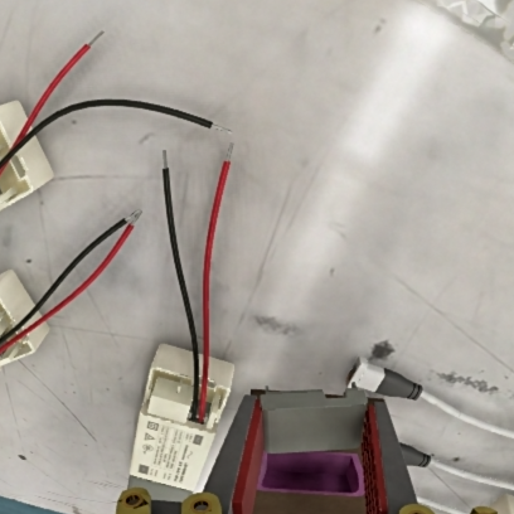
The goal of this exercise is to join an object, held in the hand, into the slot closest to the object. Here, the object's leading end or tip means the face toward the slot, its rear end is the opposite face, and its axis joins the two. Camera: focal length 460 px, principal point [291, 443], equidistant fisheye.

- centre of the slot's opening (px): [309, 471]
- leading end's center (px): [310, 435]
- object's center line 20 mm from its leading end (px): [312, 400]
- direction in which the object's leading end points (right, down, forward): [0.00, 0.66, 0.75]
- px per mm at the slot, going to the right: 2.2
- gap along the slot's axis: 23 mm
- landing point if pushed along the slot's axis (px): [305, 470]

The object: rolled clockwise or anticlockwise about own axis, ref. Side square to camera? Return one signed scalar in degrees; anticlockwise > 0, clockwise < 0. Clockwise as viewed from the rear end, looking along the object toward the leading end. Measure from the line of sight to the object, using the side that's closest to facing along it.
8.1

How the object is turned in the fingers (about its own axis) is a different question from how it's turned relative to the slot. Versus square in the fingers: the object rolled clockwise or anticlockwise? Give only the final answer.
anticlockwise

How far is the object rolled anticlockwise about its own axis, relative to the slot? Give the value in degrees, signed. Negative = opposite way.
5.7

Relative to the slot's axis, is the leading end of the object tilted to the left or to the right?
right

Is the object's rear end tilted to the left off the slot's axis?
yes

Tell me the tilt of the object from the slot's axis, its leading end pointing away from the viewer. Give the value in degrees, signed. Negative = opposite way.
1.0
